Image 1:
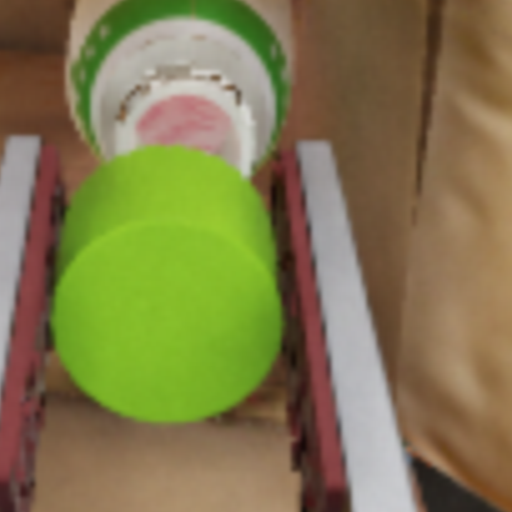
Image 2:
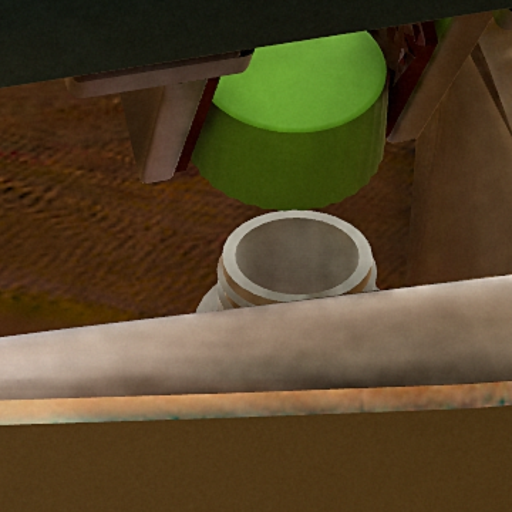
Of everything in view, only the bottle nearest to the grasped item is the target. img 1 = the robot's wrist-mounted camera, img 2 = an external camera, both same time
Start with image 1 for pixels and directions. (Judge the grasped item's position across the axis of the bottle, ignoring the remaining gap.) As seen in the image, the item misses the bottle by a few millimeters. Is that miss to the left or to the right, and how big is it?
To the left, 3 mm

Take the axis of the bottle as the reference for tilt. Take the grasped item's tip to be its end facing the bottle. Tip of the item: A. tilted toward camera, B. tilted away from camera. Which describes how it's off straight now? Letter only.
A

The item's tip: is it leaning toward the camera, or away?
toward

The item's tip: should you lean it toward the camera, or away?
away

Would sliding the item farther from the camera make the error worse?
Yes

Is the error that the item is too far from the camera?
Yes

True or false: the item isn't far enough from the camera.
False
